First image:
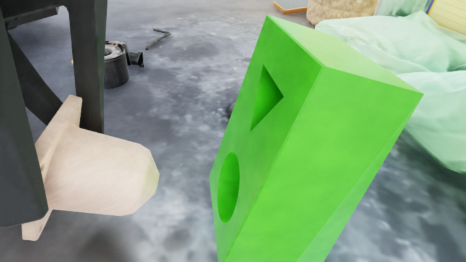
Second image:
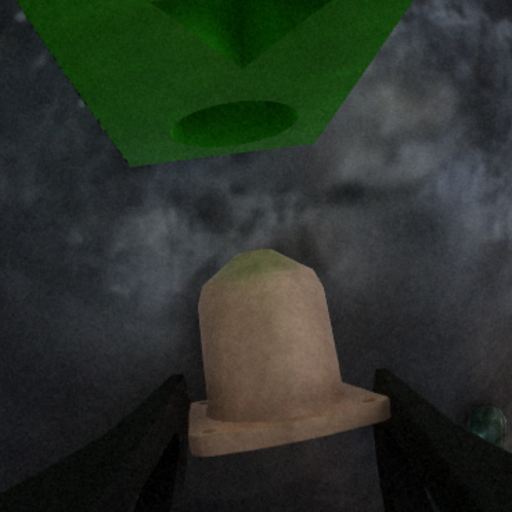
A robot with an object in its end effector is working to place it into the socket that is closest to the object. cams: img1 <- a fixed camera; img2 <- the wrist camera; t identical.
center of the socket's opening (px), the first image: [227, 186]
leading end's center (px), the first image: [156, 183]
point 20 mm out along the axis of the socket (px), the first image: [184, 181]
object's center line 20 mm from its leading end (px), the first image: [108, 174]
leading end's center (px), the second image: [254, 253]
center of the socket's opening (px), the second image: [234, 126]
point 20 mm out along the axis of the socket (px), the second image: [246, 203]
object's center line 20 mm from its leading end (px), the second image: [266, 333]
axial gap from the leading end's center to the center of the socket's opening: 32.0 mm
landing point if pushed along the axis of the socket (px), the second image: [235, 130]
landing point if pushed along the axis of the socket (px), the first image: [225, 191]
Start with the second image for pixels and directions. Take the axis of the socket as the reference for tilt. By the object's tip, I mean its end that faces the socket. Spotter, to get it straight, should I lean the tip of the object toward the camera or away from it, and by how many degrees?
Toward the camera, 6°
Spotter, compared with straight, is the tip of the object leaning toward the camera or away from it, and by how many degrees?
Away from the camera, 6°
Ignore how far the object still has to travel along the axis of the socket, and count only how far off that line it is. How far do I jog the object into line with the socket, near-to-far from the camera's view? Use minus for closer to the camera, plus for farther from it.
-2.8 mm
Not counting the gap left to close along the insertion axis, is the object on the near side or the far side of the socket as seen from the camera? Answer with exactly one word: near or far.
far
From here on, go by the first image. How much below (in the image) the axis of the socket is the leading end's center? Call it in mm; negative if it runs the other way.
+2.2
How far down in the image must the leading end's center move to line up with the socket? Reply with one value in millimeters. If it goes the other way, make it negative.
-2.2
